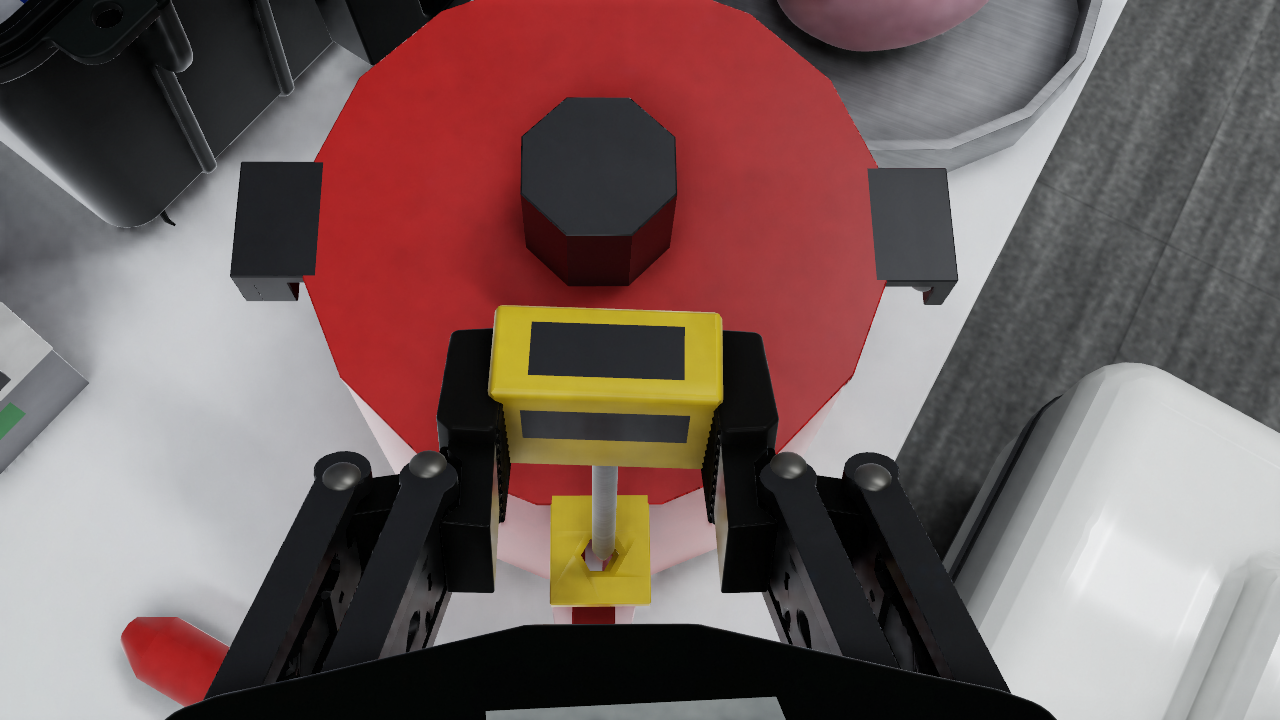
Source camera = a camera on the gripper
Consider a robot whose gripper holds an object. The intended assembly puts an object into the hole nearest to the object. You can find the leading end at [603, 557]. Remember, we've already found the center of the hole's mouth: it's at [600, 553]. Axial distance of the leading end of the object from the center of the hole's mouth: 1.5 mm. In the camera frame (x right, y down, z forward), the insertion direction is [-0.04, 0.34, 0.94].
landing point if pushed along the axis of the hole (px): [603, 558]
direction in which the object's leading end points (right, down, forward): [-0.03, 0.50, 0.87]
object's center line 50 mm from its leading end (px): [605, 430]

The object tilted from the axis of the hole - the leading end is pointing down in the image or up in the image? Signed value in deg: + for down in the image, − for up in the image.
10

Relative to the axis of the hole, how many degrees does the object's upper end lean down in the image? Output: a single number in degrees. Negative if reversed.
-10

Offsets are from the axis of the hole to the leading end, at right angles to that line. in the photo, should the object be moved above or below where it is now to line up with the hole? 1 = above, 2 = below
1
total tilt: 10°
